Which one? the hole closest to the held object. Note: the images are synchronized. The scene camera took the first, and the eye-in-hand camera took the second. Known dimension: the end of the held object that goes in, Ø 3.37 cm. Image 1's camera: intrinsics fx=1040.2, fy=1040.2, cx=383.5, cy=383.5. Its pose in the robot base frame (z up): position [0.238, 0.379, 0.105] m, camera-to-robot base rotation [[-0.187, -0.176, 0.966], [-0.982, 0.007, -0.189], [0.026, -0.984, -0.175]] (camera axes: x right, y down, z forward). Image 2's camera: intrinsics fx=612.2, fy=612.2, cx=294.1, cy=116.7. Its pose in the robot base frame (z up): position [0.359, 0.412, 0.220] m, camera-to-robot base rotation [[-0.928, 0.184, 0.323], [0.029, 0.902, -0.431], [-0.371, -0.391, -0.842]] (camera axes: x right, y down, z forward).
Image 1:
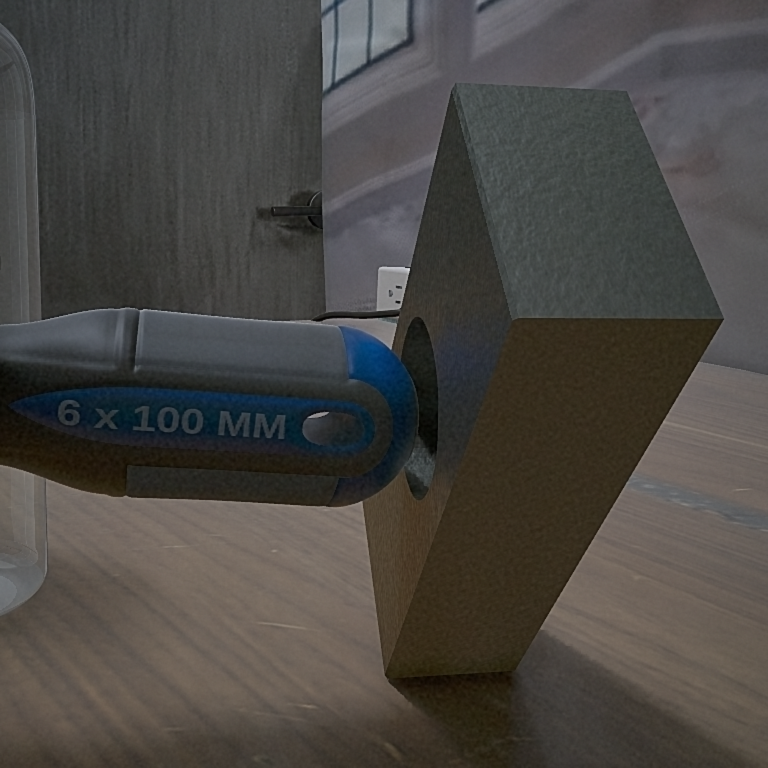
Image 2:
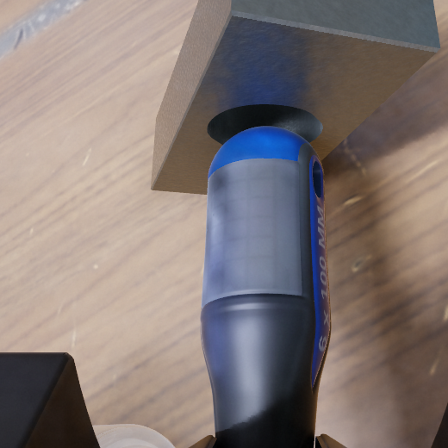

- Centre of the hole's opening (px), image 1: [416, 408]
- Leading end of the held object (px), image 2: [266, 135]
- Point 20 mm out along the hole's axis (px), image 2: [265, 193]
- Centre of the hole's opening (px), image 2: [265, 130]
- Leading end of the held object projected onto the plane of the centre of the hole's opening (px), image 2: [266, 133]
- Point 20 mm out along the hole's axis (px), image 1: [312, 409]
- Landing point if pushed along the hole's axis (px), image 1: [415, 421]
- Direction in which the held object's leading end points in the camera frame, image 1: [0.97, 0.07, 0.23]
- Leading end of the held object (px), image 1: [412, 421]

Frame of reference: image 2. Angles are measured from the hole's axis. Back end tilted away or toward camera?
toward

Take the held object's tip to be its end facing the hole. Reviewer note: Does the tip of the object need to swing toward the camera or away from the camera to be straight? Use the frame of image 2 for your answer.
The tip needs to swing 5° toward the camera.

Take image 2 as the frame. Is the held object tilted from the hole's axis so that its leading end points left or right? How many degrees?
0°
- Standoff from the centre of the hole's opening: 1 mm

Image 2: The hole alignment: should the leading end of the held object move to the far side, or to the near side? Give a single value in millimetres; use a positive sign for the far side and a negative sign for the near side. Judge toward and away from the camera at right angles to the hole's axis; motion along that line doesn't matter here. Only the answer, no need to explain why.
-3

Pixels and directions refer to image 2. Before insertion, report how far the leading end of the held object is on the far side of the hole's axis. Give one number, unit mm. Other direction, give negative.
3
